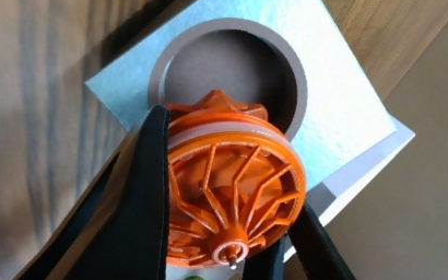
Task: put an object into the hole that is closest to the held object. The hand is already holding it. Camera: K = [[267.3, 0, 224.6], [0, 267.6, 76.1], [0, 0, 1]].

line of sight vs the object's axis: 40°
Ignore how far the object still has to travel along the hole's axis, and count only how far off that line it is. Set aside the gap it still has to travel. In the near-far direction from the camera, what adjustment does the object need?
Move it nearer the camera.
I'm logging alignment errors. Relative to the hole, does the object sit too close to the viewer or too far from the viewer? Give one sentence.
It sits too far from the viewer.
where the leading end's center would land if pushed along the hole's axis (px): [208, 137]
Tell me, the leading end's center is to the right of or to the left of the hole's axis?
left
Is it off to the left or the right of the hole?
left
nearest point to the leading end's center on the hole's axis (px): [233, 111]
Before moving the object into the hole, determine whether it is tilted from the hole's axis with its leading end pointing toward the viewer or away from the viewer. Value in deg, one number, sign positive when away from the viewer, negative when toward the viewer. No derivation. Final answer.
-13
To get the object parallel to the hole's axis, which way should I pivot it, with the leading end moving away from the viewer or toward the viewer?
away
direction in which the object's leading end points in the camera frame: [-0.19, -0.40, 0.90]
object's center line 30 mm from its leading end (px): [225, 230]
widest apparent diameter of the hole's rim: 140 px
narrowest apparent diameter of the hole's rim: 134 px
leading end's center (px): [209, 153]
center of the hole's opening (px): [229, 100]
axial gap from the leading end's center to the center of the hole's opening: 14.1 mm
